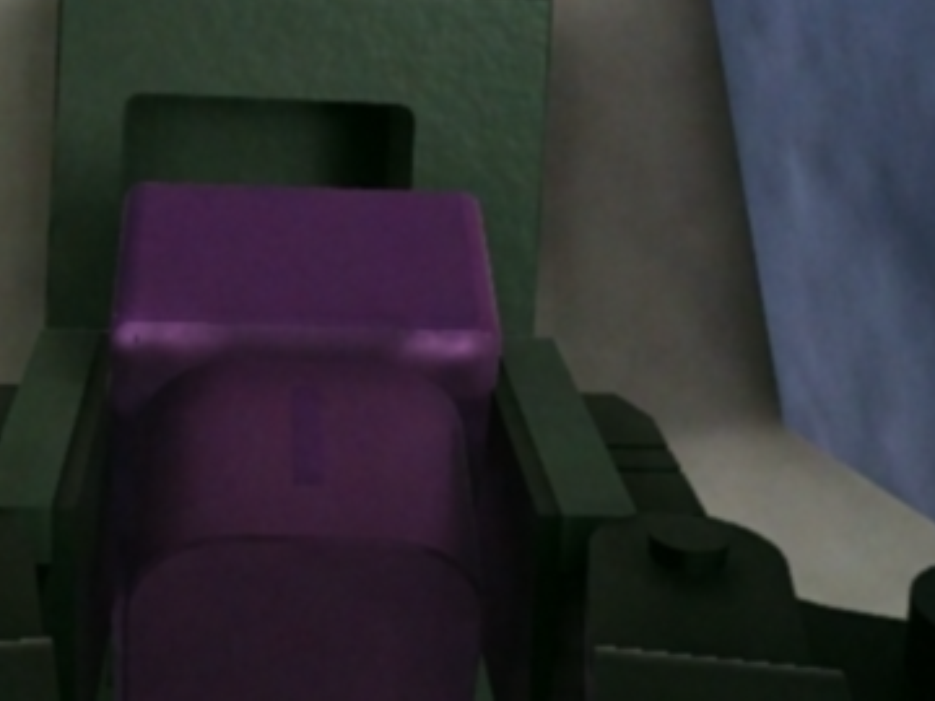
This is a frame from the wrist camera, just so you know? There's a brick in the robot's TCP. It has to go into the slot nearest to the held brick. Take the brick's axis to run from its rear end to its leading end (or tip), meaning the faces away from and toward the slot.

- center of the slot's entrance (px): (256, 396)
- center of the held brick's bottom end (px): (287, 460)
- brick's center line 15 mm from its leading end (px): (288, 584)
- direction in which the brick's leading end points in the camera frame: [-0.01, -0.53, 0.85]

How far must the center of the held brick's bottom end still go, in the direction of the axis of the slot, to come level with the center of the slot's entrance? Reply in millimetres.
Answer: Can't tell exactly from nearly end-on: roughly 8 to 29 mm. A look from the side would help.
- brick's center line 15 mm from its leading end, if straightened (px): (306, 507)
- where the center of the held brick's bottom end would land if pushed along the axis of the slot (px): (261, 398)
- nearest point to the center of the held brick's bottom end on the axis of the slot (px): (281, 458)

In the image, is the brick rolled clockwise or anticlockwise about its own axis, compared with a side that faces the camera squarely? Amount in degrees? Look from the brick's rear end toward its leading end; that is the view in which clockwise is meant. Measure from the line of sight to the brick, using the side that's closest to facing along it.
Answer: 3° clockwise

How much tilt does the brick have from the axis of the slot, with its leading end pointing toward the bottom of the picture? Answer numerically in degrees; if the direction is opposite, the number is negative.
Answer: -29

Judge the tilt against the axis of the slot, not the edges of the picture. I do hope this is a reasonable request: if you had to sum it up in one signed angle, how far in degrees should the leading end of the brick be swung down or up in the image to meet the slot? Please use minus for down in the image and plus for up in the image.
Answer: -29°

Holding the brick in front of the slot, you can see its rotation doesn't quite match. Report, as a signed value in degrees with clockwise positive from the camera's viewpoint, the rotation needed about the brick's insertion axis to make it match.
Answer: +2 degrees

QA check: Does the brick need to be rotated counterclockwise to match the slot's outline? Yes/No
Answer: No

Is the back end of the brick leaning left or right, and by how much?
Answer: Left, 5°

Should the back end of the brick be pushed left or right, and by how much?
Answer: Right, 5°
